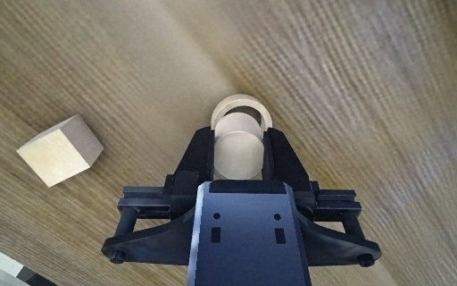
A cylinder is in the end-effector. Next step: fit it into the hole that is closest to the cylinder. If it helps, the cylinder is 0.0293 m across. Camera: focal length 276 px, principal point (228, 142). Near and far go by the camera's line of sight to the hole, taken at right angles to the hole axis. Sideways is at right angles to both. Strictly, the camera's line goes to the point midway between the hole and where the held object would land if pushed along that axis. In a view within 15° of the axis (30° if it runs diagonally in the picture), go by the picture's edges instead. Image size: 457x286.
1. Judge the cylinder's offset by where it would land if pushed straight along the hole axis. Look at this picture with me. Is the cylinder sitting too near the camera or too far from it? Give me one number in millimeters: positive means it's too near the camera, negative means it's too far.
+5 mm
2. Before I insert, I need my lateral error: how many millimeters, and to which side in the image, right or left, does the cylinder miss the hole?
4 mm, left
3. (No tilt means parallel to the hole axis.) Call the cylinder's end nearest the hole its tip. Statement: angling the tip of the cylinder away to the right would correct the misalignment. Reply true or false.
false
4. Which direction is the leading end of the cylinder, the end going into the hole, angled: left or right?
right
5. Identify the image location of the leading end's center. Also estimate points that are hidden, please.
(237, 134)
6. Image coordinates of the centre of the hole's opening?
(242, 129)
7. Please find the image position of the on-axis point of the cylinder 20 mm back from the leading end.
(238, 148)
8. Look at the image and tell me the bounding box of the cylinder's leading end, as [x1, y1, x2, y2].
[214, 112, 260, 155]
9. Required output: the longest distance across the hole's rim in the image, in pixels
48
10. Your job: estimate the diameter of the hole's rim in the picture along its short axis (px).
44
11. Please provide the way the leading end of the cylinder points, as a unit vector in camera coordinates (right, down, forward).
[0.01, -0.41, 0.91]
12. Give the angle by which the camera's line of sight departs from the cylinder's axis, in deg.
23
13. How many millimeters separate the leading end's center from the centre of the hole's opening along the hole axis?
16 mm
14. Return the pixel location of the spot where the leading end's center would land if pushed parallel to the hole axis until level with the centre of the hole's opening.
(234, 125)
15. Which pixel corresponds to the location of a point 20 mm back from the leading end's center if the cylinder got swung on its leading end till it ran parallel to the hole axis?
(242, 147)
